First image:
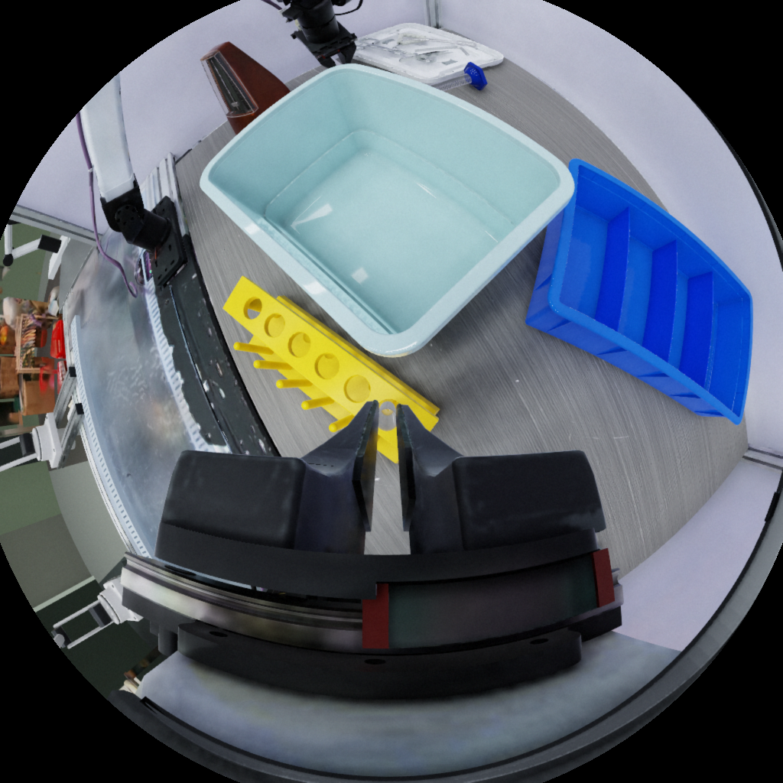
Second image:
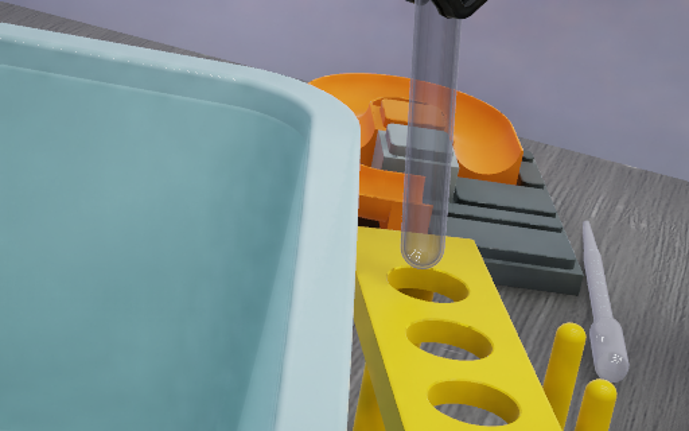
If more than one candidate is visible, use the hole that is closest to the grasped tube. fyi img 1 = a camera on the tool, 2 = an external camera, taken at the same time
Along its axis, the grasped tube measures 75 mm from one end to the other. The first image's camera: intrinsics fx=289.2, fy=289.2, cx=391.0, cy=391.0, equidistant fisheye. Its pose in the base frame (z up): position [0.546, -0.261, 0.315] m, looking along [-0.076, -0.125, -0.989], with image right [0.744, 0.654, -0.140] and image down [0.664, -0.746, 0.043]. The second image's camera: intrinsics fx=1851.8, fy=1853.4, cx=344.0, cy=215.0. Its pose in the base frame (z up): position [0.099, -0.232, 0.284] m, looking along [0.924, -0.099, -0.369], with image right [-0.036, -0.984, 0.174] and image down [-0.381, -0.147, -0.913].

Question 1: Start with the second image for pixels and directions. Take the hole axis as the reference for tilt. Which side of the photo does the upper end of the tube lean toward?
The left.
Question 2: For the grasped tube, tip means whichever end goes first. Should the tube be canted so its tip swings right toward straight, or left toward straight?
Left
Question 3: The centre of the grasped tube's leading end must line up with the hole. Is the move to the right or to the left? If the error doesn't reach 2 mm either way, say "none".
right
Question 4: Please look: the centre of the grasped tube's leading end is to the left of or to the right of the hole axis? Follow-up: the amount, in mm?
left, 3 mm
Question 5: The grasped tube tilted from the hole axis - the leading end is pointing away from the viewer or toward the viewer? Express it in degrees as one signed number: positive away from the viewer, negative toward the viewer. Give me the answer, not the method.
-4
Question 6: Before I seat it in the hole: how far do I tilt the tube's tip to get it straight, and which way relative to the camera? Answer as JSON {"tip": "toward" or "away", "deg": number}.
{"tip": "away", "deg": 4}
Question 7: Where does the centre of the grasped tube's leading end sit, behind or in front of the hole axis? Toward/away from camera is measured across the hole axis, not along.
in front
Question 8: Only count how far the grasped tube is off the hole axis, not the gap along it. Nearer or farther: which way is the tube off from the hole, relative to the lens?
Nearer
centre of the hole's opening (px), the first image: (388, 413)
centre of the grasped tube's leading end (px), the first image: (387, 408)
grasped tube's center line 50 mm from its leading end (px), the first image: (387, 414)
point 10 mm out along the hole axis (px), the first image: (386, 414)
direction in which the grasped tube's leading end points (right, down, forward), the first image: [-0.01, -0.02, 1.00]
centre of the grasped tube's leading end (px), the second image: (421, 268)
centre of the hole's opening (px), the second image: (428, 283)
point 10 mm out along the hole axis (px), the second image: (435, 249)
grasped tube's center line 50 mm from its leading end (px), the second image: (433, 79)
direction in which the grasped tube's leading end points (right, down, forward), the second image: [-0.05, 0.95, 0.29]
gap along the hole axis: 5 mm
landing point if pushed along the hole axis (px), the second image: (417, 286)
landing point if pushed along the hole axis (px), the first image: (388, 407)
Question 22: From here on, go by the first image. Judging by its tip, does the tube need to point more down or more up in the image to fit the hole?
up
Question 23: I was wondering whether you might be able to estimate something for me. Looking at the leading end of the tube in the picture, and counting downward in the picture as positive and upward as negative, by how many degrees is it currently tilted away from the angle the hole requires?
+2°
